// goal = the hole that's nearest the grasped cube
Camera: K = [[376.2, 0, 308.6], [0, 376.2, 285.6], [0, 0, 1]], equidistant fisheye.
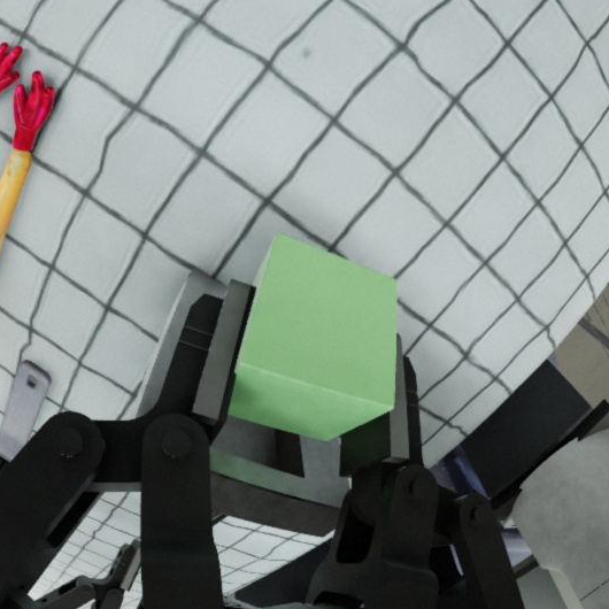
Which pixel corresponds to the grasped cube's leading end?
(282, 370)
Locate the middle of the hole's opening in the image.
(250, 412)
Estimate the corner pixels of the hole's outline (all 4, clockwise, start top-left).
(204, 352), (294, 393), (305, 478), (188, 437)
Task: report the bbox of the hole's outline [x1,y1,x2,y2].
[188, 352, 305, 478]
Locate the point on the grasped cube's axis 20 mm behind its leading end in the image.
(307, 343)
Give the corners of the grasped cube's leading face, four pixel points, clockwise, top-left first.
(243, 302), (340, 336), (327, 441), (211, 410)
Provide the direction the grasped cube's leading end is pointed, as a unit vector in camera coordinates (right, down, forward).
[-0.37, 0.54, 0.76]
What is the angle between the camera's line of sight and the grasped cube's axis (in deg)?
28
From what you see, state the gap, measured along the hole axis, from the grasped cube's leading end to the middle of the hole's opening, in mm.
20.5
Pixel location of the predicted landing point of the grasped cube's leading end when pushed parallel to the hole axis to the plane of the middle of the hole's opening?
(249, 412)
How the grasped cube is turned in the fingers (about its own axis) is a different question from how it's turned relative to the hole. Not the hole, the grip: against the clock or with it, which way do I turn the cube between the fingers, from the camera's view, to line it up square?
against
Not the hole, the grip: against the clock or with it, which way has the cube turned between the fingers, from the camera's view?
with
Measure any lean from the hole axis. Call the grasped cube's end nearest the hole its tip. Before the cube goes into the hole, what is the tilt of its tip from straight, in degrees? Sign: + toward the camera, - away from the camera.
-32°
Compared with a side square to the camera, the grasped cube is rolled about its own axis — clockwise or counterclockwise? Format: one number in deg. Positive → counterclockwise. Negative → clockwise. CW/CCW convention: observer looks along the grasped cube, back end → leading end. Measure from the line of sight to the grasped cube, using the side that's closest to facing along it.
27
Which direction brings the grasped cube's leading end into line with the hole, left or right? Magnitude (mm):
0.3 mm right
